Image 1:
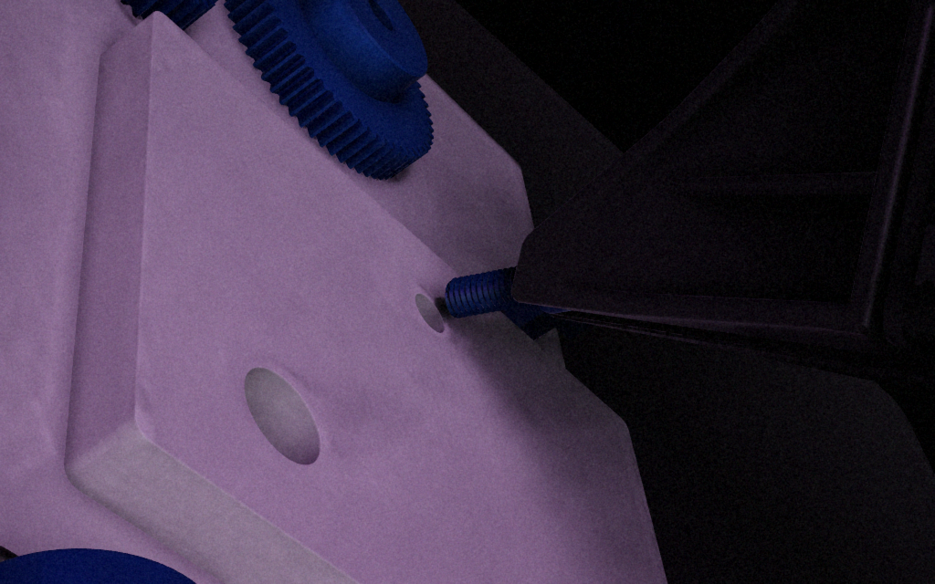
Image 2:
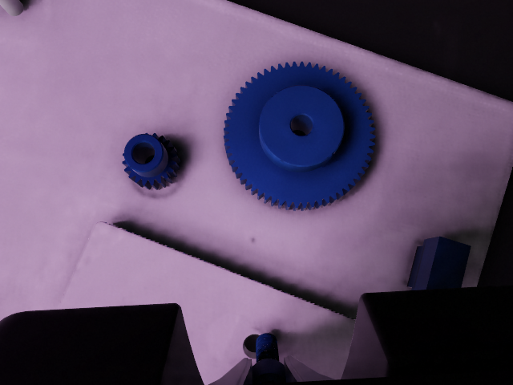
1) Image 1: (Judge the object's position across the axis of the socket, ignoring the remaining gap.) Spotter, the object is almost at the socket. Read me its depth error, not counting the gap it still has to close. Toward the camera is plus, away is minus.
-4.7 mm

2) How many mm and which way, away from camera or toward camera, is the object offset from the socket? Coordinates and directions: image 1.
4.7 mm away from the camera.

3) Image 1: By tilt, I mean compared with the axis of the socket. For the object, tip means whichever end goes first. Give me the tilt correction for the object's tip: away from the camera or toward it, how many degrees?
Toward the camera, 12.1°

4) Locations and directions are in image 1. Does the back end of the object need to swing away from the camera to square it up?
Yes

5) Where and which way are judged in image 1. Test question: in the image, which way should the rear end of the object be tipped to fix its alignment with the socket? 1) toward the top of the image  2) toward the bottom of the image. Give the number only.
1

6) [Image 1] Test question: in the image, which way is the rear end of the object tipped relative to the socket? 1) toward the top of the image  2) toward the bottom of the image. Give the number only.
2

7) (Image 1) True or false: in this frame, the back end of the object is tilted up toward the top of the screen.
False
